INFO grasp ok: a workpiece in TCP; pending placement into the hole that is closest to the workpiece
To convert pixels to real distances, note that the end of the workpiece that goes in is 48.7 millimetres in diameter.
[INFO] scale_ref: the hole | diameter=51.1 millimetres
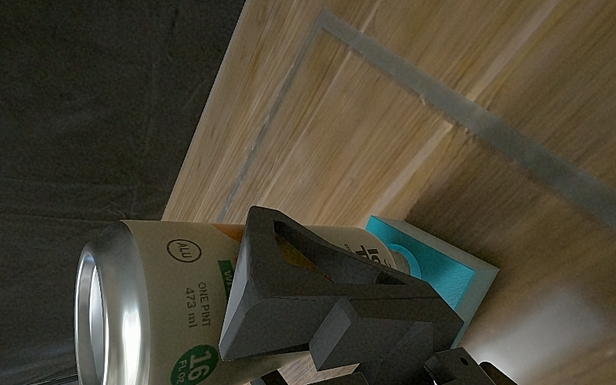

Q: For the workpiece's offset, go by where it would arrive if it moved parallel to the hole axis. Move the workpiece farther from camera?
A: Yes
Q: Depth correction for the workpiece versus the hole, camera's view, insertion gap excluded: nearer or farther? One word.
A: farther
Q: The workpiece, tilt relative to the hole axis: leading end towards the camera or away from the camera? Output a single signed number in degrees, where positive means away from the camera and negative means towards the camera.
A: 1
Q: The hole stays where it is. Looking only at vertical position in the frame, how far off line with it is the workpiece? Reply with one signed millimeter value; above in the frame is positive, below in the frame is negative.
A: +4.2 mm
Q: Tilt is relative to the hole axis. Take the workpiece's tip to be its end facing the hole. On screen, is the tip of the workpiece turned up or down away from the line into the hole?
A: up
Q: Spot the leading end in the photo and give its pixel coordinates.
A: x=391, y=270
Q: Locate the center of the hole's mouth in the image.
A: x=390, y=276
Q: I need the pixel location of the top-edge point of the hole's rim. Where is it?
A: x=387, y=244
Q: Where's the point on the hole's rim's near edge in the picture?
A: x=421, y=274
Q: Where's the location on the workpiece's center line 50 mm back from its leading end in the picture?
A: x=351, y=278
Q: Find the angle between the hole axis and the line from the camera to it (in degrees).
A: 32°
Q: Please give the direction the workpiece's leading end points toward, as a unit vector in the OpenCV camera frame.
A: [0.67, 0.01, 0.75]
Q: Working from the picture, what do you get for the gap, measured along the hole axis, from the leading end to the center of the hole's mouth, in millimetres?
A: 3.2 mm
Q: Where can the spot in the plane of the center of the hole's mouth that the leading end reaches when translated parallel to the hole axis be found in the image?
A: x=393, y=270
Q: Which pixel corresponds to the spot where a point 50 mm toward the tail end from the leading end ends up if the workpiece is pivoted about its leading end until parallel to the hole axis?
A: x=349, y=273
